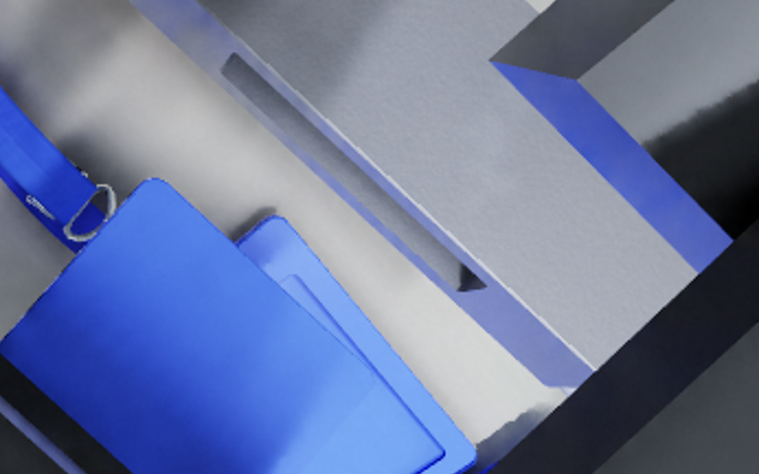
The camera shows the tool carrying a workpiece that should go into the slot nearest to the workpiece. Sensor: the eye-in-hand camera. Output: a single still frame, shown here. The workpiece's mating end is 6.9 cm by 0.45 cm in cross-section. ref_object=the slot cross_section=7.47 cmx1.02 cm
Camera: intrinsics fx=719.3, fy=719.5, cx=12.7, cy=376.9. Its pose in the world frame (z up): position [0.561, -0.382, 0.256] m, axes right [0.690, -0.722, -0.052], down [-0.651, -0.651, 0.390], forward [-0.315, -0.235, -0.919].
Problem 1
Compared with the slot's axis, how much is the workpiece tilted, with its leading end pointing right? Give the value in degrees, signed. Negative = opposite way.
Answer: -0.4

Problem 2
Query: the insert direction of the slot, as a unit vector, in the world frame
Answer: [0.94, 0.00, -0.34]

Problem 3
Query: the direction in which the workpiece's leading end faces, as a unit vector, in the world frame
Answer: [0.94, 0.00, -0.35]

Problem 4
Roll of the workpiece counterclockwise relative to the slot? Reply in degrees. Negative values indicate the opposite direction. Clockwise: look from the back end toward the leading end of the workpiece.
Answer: -1.2

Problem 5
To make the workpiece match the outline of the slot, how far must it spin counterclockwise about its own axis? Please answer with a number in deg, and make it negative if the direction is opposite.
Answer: 1.2

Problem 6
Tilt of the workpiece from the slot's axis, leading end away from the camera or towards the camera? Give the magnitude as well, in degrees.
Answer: 0.2° away
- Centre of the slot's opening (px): (350, 176)
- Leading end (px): (266, 276)
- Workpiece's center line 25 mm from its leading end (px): (192, 360)
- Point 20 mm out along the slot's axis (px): (290, 244)
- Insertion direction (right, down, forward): [0.67, -0.75, 0.02]
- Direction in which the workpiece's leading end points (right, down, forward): [0.66, -0.75, 0.02]
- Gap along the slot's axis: 28.4 mm
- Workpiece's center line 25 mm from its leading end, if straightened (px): (191, 360)
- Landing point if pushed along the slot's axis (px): (350, 181)
